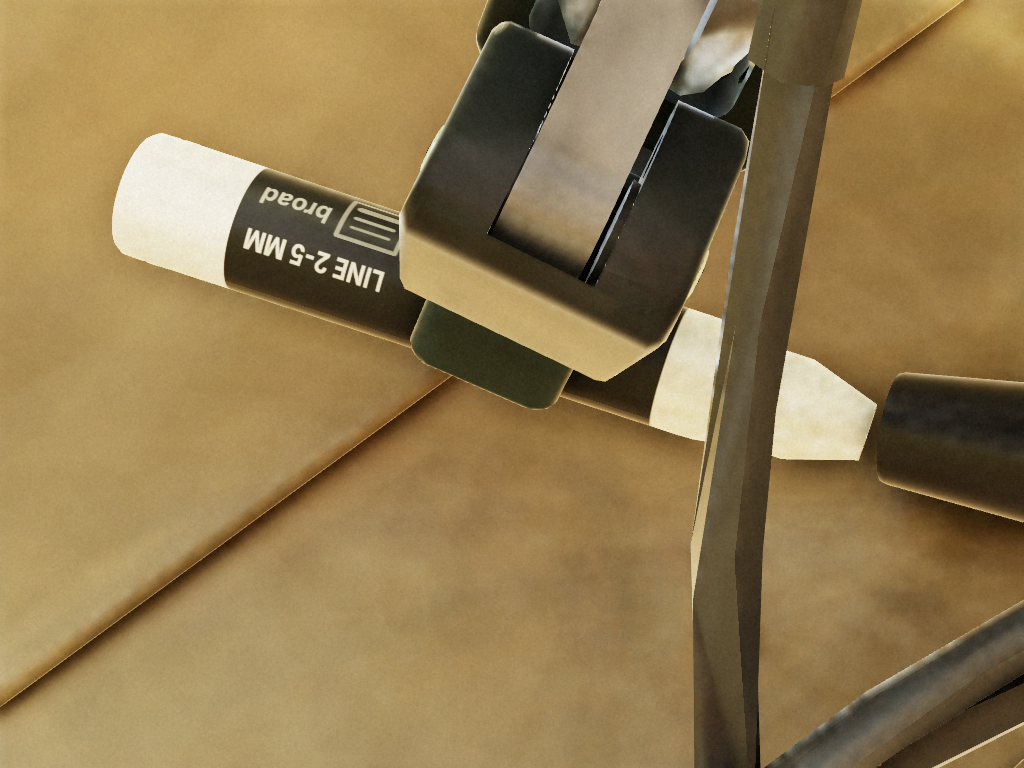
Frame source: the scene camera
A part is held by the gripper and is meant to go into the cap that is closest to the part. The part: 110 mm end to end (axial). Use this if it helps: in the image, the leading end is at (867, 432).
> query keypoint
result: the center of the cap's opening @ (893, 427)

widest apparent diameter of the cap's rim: 108 px
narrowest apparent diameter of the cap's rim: 21 px
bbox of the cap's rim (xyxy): [878, 375, 907, 480]
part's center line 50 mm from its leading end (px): (525, 319)
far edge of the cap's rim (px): (903, 429)
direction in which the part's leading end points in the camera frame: [0.94, 0.31, -0.17]

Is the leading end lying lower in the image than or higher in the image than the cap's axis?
lower

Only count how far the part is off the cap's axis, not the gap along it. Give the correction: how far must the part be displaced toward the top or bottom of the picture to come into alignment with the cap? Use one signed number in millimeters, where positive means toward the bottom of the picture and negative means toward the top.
-1.2 mm

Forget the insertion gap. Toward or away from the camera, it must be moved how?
Toward the camera

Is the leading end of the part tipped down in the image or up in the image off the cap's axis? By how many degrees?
down, 8°

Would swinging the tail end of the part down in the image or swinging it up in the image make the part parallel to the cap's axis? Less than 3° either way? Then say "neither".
down

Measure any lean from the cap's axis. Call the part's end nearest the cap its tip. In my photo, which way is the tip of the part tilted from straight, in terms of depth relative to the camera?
Away from the camera

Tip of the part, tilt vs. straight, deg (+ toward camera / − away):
-11°
